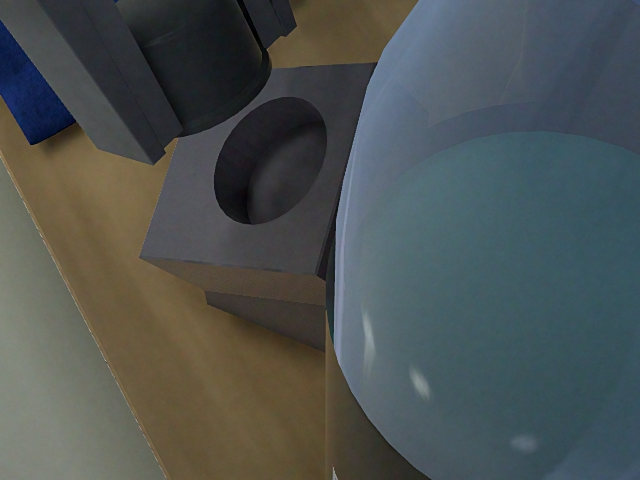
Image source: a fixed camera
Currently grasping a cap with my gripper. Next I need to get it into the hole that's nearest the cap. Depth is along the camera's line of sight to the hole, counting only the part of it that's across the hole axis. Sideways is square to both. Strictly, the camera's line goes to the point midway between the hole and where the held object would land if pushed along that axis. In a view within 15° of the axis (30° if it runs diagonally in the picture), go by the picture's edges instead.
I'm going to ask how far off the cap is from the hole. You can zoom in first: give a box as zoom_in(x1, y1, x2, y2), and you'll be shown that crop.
zoom_in(70, 0, 400, 330)
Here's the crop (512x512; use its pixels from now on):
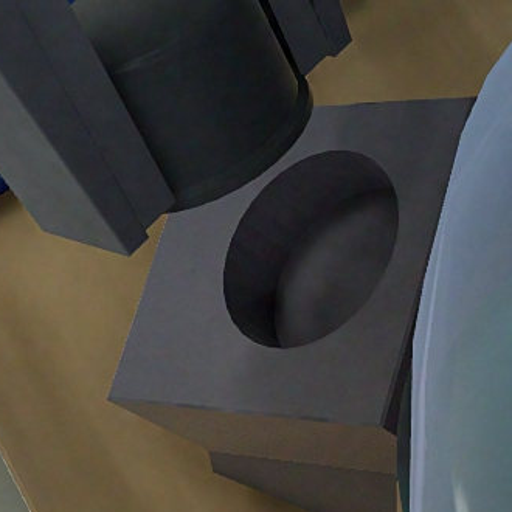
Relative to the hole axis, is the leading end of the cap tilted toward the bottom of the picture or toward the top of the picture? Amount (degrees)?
Down, 22.3°
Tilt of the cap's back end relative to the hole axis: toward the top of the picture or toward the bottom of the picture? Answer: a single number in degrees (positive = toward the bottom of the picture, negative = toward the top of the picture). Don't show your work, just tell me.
-22.3
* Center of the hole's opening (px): (307, 247)
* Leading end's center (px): (207, 138)
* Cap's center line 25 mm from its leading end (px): (138, 12)
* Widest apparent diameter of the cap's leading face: 229 px
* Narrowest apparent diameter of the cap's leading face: 111 px
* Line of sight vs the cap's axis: 61.4°
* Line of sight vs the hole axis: 46.3°
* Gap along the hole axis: 31.8 mm
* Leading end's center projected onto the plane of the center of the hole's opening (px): (320, 221)
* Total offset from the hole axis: 5.3 mm
